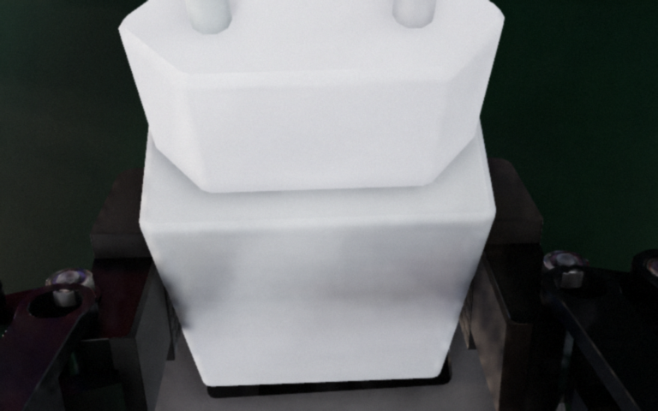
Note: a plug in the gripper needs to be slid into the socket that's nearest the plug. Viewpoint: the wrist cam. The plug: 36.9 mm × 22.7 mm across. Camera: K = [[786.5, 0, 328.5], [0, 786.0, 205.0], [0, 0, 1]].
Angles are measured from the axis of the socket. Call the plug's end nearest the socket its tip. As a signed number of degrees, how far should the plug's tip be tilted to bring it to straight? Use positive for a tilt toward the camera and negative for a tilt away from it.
+3°
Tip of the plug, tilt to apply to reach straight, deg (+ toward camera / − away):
3°
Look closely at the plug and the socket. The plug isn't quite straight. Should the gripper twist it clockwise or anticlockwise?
clockwise
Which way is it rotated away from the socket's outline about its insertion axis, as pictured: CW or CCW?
CCW
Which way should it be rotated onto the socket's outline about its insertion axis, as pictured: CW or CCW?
CW
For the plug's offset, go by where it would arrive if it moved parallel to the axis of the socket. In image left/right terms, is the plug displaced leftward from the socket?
Yes
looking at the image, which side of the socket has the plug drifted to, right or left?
left
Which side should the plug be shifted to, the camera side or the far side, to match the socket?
The far side, 1.6 mm.
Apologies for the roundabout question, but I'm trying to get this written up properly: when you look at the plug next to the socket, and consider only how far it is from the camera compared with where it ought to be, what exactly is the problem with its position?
It's too close to the camera
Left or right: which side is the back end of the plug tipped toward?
Right
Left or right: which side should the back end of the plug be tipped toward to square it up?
Left
